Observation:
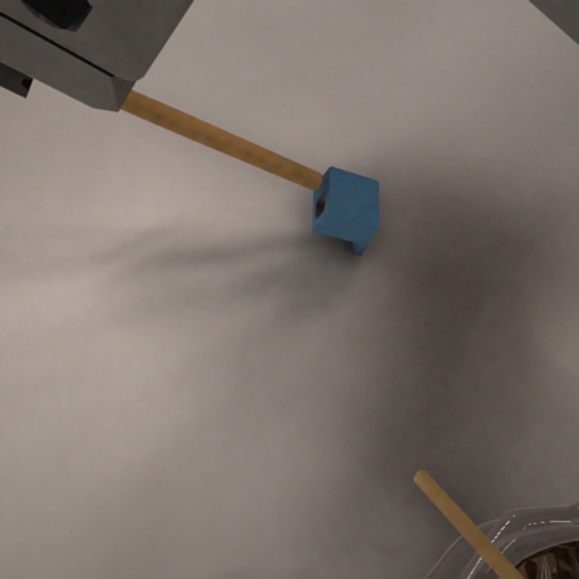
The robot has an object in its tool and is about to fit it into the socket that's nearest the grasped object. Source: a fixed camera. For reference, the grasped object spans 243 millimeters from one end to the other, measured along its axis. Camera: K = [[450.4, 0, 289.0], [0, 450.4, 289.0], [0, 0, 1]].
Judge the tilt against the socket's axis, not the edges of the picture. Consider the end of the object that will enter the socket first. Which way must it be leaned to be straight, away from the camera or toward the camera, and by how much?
Toward the camera, 7°
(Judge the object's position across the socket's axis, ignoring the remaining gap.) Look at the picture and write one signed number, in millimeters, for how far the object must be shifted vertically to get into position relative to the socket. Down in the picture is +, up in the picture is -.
+9.2 mm
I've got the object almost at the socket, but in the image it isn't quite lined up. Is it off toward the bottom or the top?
top
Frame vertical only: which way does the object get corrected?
Toward the bottom
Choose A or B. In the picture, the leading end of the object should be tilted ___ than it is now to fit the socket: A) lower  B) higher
B
